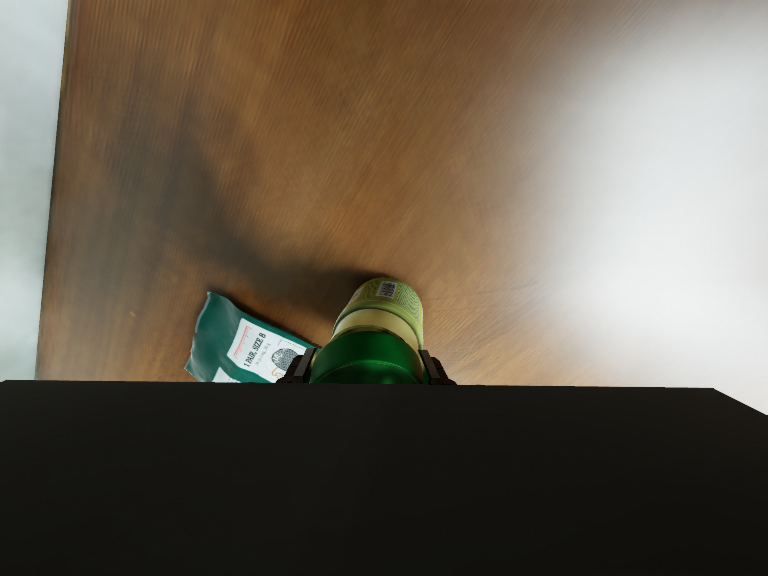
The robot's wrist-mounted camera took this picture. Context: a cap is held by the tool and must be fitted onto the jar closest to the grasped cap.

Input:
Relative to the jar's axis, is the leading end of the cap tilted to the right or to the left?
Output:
left
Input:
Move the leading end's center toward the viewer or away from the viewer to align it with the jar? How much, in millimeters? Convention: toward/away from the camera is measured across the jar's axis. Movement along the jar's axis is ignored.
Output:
away, 0.3 mm
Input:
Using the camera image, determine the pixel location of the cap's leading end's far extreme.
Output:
(356, 409)
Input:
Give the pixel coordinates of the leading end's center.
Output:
(367, 374)
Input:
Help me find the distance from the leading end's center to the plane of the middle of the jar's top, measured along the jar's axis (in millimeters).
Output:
9.3 mm
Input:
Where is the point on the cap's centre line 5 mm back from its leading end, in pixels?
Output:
(367, 380)
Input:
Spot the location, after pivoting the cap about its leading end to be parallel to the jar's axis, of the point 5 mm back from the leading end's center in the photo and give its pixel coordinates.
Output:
(365, 379)
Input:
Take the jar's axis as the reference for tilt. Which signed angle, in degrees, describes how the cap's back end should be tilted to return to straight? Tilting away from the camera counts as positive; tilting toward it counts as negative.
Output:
-3°
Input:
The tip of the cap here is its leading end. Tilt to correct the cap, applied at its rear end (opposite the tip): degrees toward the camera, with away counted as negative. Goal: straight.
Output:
3°
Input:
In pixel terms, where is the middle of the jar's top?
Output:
(370, 364)
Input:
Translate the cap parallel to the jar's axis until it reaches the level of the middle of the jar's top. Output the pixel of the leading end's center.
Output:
(370, 364)
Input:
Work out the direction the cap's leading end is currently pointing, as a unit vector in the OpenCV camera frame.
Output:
[-0.05, -0.49, 0.87]
